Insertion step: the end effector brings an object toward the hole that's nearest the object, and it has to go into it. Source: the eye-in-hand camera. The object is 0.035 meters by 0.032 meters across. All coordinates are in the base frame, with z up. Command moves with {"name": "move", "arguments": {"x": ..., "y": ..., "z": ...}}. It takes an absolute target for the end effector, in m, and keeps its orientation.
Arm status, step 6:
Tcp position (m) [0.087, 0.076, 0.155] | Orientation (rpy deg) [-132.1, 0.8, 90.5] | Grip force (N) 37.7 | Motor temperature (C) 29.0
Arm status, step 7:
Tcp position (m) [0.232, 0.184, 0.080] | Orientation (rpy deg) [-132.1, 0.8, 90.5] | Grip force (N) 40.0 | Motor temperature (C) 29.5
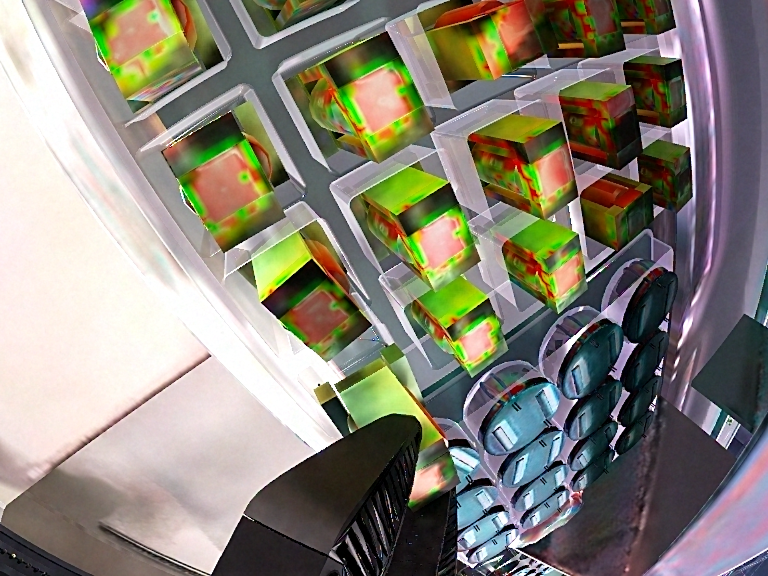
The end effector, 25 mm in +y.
{"name": "move", "arguments": {"x": 0.232, "y": 0.209, "z": 0.080}}

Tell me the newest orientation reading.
[-132.1, 0.8, 90.5]

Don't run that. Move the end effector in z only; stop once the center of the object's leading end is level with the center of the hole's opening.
{"name": "move", "arguments": {"x": 0.232, "y": 0.184, "z": 0.077}}

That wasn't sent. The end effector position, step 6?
[0.087, 0.076, 0.155]
